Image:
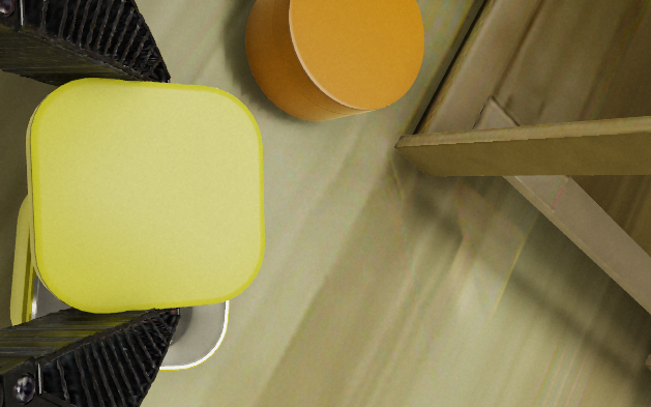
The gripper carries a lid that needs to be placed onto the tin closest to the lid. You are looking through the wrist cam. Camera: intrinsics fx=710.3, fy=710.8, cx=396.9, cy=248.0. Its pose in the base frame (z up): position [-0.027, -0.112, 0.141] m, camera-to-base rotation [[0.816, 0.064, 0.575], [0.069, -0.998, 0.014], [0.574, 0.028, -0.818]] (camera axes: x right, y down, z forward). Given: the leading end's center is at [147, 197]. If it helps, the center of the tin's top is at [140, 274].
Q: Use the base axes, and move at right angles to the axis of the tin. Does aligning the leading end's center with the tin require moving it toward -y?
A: Yes
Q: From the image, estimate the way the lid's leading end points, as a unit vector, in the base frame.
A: [0.05, 0.02, -1.00]
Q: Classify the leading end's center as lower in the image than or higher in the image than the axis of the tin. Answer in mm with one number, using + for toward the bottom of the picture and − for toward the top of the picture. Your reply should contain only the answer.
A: -20.7
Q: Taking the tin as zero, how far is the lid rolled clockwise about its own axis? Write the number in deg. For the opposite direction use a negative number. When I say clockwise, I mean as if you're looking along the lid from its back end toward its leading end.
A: -6
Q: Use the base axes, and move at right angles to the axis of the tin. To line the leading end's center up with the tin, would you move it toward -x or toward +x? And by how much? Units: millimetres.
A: 3.1 mm +x
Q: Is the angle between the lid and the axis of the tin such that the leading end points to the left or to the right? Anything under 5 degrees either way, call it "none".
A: none
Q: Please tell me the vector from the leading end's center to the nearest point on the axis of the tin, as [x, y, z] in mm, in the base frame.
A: [3.1, -20.5, 0.0]
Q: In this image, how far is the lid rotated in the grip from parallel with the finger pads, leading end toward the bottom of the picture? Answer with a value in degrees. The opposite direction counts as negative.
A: 0
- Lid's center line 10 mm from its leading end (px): [157, 196]
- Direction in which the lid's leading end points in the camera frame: [-0.53, -0.05, 0.85]
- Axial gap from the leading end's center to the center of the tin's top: 12.8 mm
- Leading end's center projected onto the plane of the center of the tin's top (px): [134, 198]
